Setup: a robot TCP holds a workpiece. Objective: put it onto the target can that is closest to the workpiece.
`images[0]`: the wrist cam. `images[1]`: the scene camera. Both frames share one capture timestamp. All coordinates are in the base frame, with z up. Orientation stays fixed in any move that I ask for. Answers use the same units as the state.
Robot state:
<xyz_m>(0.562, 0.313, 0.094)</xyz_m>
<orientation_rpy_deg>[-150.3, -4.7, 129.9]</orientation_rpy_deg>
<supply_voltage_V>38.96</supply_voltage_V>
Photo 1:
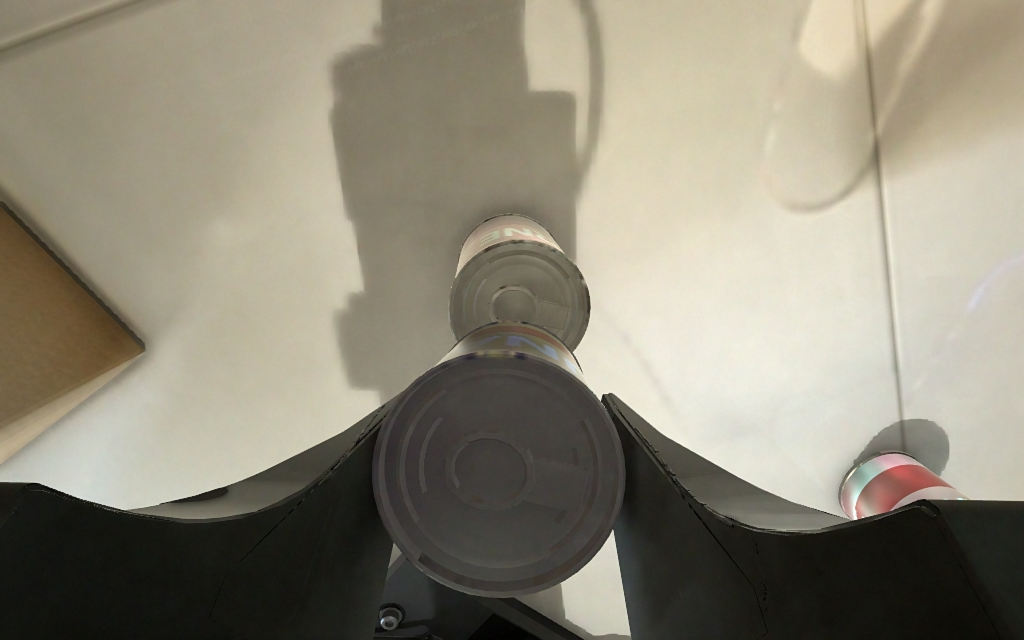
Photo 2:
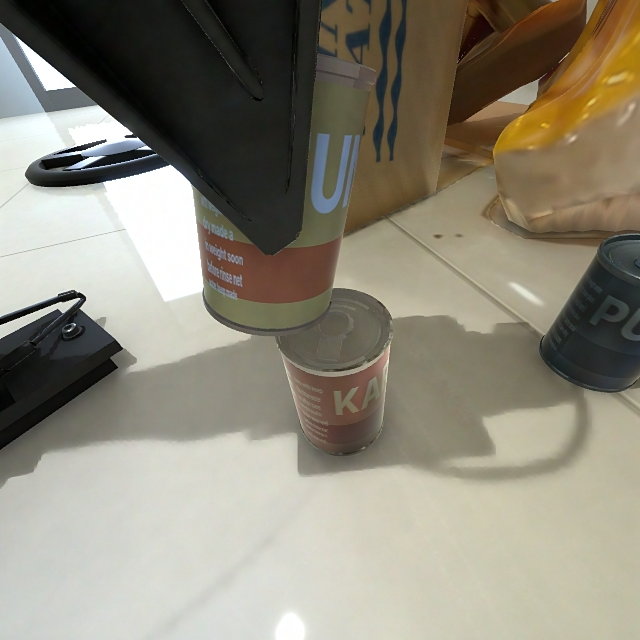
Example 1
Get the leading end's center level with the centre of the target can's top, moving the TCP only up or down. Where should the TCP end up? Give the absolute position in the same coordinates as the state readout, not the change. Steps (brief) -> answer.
Now at (0.562, 0.313, 0.094)
Move by (0.000, 0.000, -0.016)
x: 0.562 + 0.000 = 0.562
y: 0.313 + 0.000 = 0.313
z: 0.094 - 0.016 = 0.078
Answer: (0.562, 0.313, 0.078)

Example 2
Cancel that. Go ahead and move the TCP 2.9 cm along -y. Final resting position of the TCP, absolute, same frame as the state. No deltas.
(0.562, 0.284, 0.094)

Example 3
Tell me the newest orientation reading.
[-150.3, -4.7, 129.9]
